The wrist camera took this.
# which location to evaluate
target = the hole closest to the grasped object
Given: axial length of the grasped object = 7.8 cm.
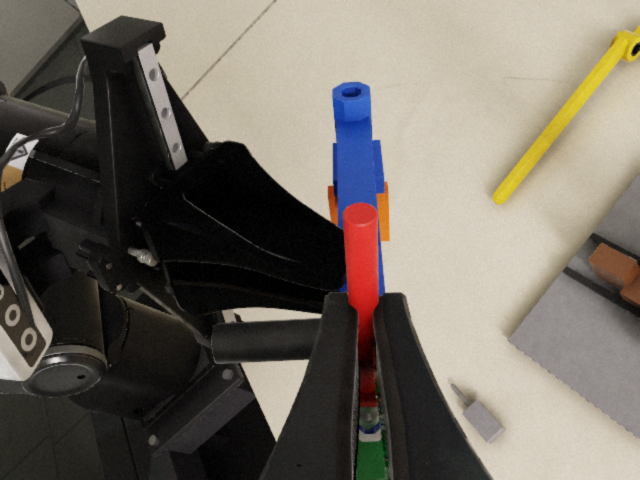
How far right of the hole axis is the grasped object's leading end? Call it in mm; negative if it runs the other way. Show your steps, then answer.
Leading end at (368, 423), hole at (369, 423)
Gap along the axis ≈ 3.0 mm
Pushed straight in, it lands at (368, 429)
Its miss has a component of 1.3 px left
Scale that way ≈ 3.61 px/mm
Offset = 1.3 / 3.61 = 0.4 mm
So: -0.4
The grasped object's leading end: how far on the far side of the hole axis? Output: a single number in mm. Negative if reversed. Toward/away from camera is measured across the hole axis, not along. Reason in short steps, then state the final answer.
Leading end at (368, 423), hole at (369, 423)
Gap along the axis ≈ 3.0 mm
Pushed straight in, it lands at (368, 429)
Its miss has a component of 6.1 px toward the camera
Scale that way ≈ 3.35 px/mm
Offset = 6.1 / 3.35 = 1.8 mm
So: -1.8
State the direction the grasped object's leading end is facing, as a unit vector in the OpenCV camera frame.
[0.07, 0.71, 0.70]
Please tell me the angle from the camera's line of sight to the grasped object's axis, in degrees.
28
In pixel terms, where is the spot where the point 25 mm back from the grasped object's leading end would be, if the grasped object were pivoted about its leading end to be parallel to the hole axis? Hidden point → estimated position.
(364, 374)
